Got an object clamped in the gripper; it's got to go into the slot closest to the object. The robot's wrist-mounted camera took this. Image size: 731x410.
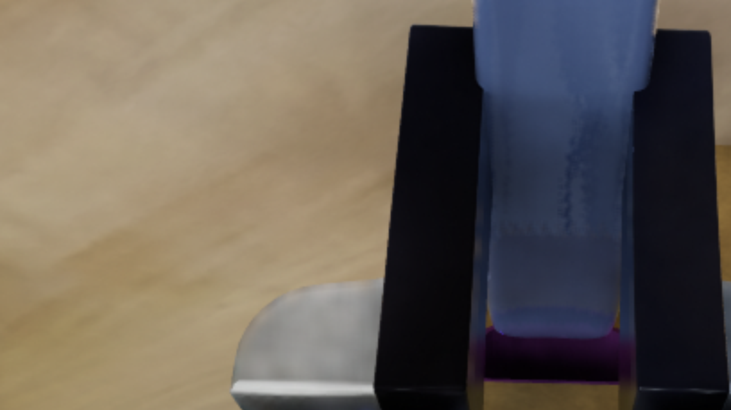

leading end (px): (552, 331)
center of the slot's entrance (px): (554, 349)
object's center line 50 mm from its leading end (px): (558, 170)
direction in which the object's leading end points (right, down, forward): [-0.07, 0.46, 0.88]
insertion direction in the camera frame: [-0.07, 0.66, 0.75]
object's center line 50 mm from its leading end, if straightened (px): (560, 86)
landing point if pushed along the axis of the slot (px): (552, 340)
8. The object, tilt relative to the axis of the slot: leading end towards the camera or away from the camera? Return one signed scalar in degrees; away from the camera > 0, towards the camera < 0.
13.7
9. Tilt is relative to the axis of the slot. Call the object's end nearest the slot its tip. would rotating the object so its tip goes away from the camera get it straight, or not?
no
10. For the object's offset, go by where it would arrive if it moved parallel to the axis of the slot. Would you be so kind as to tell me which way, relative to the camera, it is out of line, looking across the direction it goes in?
Away from the camera
